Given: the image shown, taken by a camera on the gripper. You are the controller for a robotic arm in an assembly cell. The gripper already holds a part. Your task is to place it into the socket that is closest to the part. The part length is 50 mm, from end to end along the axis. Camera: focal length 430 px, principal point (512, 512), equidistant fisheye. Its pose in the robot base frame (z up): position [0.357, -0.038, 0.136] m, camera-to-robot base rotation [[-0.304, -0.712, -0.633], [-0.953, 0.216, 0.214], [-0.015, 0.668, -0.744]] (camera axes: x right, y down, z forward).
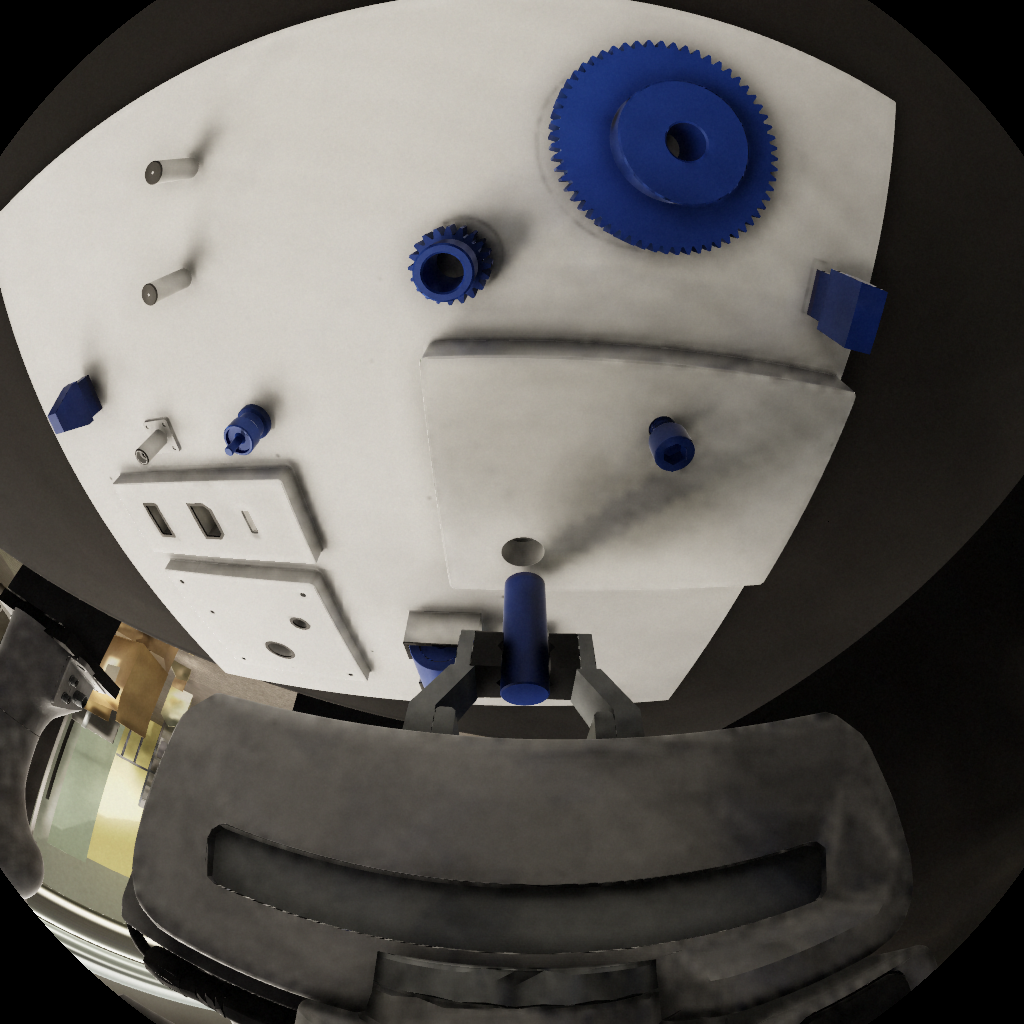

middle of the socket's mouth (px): (522, 552)
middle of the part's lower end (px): (524, 585)
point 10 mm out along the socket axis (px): (523, 571)
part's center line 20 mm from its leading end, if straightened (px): (525, 627)
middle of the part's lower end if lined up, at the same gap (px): (523, 568)
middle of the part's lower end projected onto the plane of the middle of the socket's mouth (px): (524, 569)
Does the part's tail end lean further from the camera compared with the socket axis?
no
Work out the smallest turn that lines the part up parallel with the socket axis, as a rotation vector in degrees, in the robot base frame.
[-1, -5, 0]
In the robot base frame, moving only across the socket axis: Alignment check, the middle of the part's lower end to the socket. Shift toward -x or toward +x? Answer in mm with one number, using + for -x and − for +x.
-10
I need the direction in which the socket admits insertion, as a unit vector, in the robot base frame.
[0.00, 0.00, -1.00]
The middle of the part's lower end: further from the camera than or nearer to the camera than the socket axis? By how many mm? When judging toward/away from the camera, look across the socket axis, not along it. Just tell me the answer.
10 mm further
